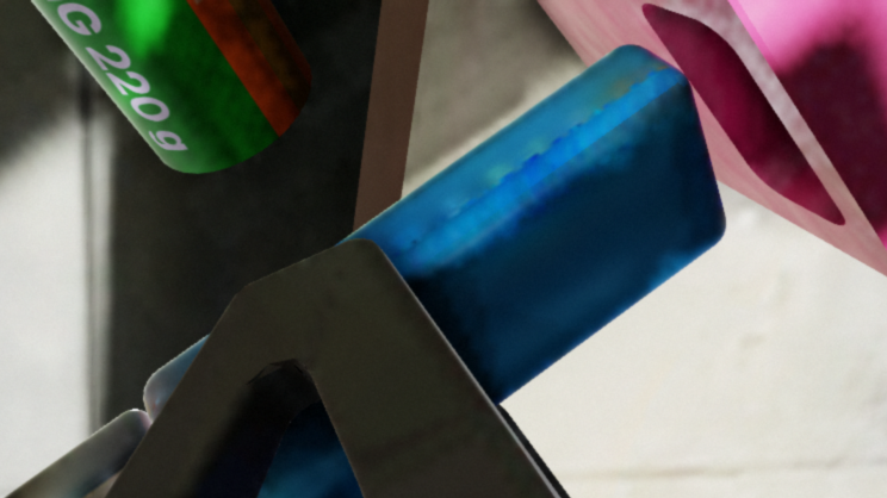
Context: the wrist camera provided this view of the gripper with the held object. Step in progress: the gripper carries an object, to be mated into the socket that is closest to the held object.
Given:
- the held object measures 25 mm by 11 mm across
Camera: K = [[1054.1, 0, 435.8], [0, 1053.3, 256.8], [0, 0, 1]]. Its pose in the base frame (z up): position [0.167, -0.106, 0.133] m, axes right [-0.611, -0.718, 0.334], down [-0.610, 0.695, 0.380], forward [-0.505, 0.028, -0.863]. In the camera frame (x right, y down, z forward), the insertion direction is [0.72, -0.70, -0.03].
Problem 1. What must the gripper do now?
Swing the object's tail end 8° down in the image and 8° away from the camera, pivoting on its leading end. Turn it 13° counterclockwise, as seen from its tail end. Shift the object 2.6 mm down in the image. Then push it straight in.
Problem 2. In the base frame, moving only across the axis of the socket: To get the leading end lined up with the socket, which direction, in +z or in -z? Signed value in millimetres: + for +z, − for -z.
1.7
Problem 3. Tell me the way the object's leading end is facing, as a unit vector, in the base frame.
[-0.19, -0.98, -0.03]
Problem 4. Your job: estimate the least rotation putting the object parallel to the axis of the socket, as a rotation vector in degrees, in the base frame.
[-2, 0, 11]
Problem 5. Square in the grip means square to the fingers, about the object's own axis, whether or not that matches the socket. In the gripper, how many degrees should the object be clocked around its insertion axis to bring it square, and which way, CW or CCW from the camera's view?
4° CCW
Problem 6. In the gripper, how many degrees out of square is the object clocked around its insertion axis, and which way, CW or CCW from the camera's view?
4° CW
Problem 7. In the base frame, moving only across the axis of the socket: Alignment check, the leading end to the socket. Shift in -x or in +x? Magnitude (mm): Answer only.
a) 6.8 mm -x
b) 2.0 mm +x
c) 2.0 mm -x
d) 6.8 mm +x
c
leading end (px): (688, 136)
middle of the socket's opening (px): (744, 117)
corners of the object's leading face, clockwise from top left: (631, 28), (697, 68), (739, 235), (680, 190)
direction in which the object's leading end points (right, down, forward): [0.81, -0.58, 0.10]
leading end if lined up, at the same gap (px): (706, 153)
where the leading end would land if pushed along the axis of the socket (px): (725, 99)
